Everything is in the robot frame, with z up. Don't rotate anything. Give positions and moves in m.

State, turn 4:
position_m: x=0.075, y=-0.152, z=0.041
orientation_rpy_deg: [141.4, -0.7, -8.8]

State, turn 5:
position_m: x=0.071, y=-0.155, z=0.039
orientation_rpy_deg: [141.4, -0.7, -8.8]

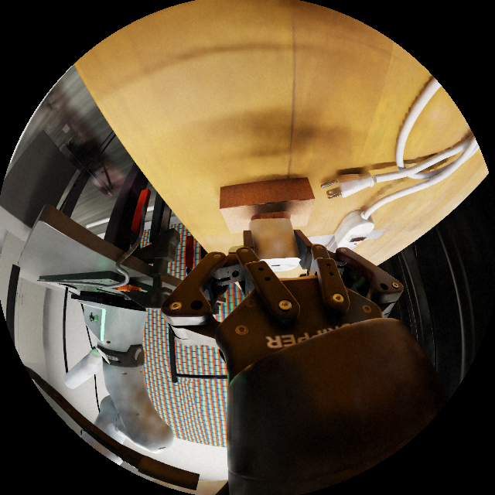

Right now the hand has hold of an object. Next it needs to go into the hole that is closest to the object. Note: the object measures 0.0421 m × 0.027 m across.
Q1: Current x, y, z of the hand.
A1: x=0.071, y=-0.155, z=0.039
